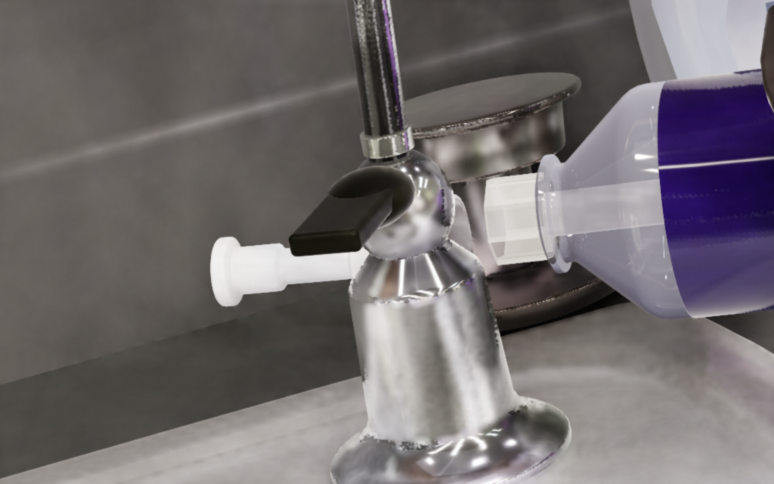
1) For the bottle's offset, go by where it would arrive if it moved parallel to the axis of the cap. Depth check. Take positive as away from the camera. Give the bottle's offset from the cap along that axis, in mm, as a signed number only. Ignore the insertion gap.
+8.6
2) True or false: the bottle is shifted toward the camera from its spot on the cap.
False
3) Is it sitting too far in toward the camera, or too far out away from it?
Too far out away from it
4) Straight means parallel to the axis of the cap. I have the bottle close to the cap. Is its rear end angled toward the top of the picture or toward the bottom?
Top
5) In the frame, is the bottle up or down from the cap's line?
It's up from the line in the frame.
